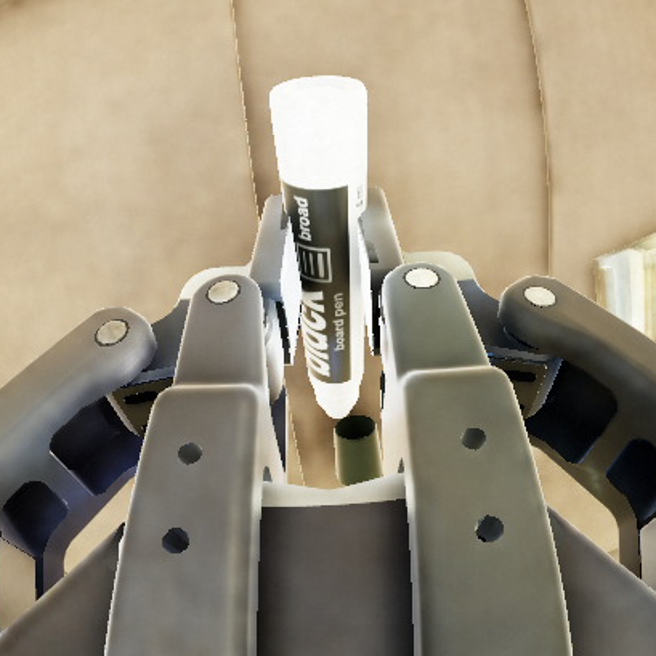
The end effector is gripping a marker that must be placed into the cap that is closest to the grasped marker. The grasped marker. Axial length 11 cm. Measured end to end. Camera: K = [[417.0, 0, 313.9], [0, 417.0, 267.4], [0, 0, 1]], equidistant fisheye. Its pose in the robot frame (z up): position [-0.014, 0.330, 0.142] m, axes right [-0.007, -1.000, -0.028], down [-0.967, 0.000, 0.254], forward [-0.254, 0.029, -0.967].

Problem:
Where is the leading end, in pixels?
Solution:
(337,409)

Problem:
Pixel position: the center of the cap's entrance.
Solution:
(355,427)

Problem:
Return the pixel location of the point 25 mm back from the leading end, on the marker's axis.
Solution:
(335,367)

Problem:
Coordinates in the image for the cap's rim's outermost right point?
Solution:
(375,424)

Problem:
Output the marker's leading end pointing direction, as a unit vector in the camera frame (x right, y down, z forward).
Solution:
[0.07, 0.77, 0.63]

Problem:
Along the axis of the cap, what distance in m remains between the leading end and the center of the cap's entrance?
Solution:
0.007 m

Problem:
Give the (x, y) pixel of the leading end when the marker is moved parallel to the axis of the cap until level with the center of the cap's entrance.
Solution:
(339,423)

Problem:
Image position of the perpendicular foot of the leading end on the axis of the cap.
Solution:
(353,412)

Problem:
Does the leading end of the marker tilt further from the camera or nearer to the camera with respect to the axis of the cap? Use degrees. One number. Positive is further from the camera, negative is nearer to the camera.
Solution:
25

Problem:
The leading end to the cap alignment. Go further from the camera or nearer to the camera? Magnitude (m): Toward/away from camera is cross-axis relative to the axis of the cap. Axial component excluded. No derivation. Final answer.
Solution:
0.003 m nearer

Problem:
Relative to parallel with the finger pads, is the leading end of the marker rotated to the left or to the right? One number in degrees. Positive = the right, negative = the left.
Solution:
0

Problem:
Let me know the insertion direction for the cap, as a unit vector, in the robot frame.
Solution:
[-0.99, -0.13, 0.00]

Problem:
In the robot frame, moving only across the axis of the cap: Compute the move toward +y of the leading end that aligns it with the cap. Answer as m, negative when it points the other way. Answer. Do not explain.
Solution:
-0.005

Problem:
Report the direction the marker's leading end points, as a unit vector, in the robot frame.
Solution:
[-0.91, -0.05, -0.42]

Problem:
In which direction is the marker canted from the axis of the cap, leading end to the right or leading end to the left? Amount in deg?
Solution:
3° left
